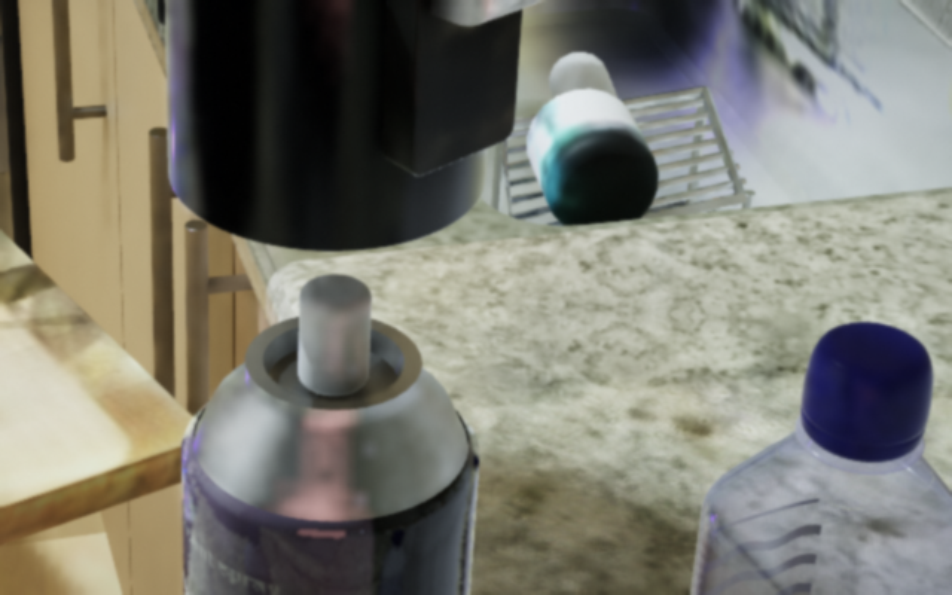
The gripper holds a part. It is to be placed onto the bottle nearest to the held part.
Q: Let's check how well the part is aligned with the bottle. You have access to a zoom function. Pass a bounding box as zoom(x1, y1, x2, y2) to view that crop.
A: zoom(130, 0, 560, 430)
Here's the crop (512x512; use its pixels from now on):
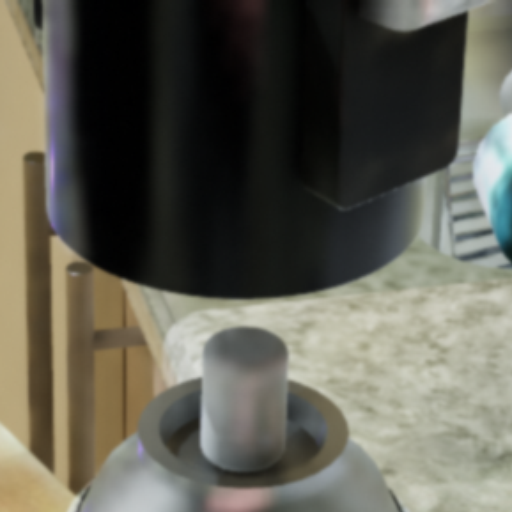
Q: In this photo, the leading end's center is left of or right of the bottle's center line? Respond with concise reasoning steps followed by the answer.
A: Leading end at [236, 203], bottle at [245, 344]
Gap along the axis ≈ 19.7 mm
Pushed straight on, it lands at [233, 326]
Its miss has a component of 12.7 px left
Scale that way ≈ 7.16 px/mm
Offset = 12.7 / 7.16 = 1.8 mm
Final answer: left
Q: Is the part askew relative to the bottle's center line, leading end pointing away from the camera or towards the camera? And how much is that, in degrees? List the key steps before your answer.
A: Leading end at [236, 203]
20 mm back along its center line: [239, 71]
If it were straight, that would be at [239, 70]
The difference has a component of 0.8 px towards the camera
At about 3.24 px/mm, that's 0.8 / 3.24 = 0.2 mm
Its rear end leans asin(0.2 / 20) = 1° that way, so its leading end points away from the camera
Final answer: away, 1°
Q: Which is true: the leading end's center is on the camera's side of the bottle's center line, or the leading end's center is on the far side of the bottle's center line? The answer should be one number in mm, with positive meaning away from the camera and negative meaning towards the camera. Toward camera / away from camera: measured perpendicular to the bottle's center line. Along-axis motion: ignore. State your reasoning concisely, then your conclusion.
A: Leading end at [236, 203], bottle at [245, 344]
Gap along the axis ≈ 19.7 mm
Pushed straight on, it lands at [233, 326]
Its miss has a component of 17.5 px away from the camera
Scale that way ≈ 3.68 px/mm
Offset = 17.5 / 3.68 = 4.8 mm
Final answer: 4.8
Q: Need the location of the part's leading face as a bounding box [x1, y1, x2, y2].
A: [47, 117, 424, 299]
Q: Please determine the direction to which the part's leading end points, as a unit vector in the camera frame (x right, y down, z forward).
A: [-0.05, 0.85, 0.53]
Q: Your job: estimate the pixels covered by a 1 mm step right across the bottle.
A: 7.2
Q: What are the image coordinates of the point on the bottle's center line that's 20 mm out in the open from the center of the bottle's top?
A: [248, 218]
